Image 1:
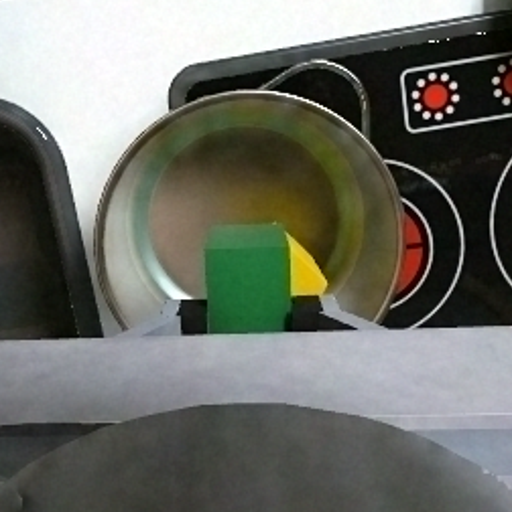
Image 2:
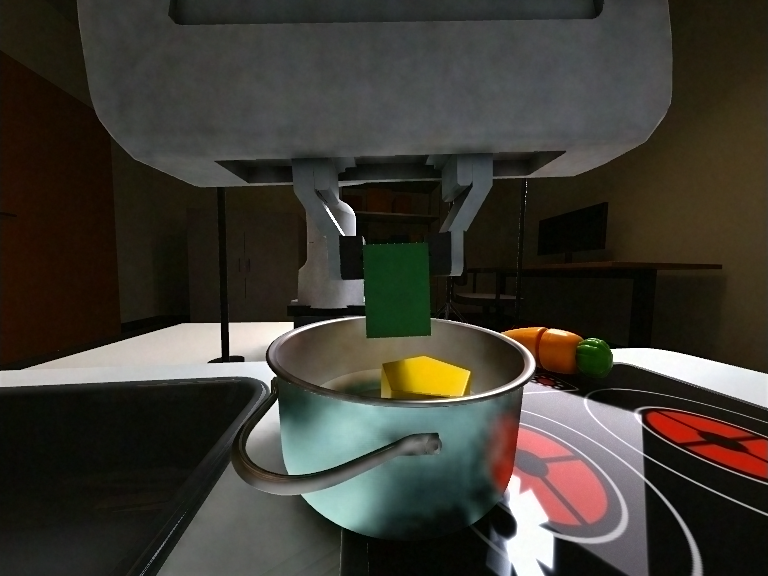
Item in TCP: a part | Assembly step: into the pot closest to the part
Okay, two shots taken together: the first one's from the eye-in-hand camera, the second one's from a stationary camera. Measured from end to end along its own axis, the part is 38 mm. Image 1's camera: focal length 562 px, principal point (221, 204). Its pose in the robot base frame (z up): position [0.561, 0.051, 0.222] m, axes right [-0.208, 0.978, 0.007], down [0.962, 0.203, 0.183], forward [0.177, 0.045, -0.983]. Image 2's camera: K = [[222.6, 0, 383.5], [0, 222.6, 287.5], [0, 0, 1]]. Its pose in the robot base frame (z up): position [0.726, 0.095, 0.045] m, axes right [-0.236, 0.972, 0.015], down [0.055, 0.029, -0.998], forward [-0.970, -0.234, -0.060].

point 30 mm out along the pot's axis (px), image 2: (397, 279)
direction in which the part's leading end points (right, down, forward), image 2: [0.04, 1.00, 0.03]
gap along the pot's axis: 7 mm
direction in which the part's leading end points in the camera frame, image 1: [0.05, -0.16, 0.99]
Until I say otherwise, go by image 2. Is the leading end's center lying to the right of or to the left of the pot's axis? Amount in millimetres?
left, 1 mm
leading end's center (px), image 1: (249, 272)
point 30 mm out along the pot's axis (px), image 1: (255, 272)
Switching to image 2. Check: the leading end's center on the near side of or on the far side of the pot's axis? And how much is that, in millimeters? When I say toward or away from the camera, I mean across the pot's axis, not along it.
near side, 7 mm
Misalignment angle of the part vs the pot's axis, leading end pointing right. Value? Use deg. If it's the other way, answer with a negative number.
3
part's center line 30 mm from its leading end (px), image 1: (249, 298)
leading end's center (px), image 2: (395, 327)
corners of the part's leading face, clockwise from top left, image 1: (211, 225), (282, 223), (285, 318), (216, 320)
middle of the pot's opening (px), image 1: (250, 249)
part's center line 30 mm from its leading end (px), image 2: (393, 265)
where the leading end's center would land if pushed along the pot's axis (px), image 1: (248, 267)
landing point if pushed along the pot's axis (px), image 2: (395, 340)
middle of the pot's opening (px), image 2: (396, 336)
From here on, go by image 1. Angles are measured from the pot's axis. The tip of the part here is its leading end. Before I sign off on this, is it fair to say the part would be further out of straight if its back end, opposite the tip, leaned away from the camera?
No
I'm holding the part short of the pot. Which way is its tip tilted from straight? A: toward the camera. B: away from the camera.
B
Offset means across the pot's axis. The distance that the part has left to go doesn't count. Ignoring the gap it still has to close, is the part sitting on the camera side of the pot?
No
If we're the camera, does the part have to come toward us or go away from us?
toward us
